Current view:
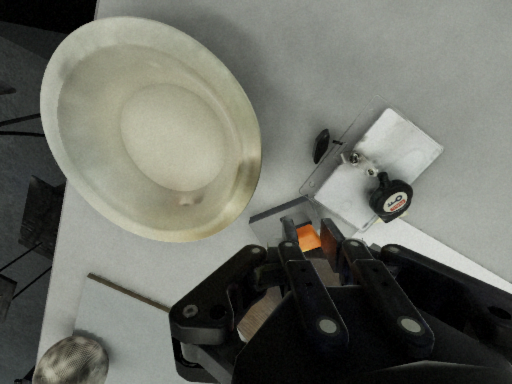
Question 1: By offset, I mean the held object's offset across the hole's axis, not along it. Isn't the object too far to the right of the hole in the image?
Yes
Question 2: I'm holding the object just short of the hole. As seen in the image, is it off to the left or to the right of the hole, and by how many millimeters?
To the right, 5.2 mm
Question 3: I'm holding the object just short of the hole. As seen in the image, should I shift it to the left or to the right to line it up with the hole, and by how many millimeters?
To the left, 5.2 mm
